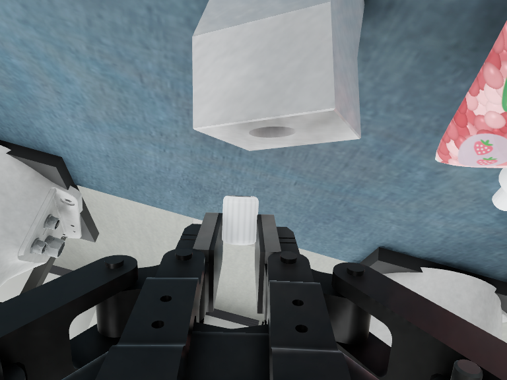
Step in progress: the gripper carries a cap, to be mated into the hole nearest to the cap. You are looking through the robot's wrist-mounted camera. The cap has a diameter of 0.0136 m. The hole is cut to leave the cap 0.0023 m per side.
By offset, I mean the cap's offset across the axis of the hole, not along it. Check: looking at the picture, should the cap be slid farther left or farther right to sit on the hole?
Farther right
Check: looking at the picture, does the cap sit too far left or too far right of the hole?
Too far left
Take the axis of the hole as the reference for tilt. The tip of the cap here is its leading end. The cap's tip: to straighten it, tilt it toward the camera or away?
Away, by 6°.
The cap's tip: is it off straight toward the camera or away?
Toward, by 6°.
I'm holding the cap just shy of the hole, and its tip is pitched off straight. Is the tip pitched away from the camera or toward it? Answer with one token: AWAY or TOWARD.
TOWARD
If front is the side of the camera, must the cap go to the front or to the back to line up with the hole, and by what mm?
To the front, 2.7 mm.
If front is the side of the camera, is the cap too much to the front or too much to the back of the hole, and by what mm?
Too much to the back, 2.7 mm.
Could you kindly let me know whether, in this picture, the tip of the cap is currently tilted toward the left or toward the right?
The tip is tilted toward the right.
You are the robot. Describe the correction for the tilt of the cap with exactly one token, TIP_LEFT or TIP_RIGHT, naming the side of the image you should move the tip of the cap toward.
TIP_LEFT
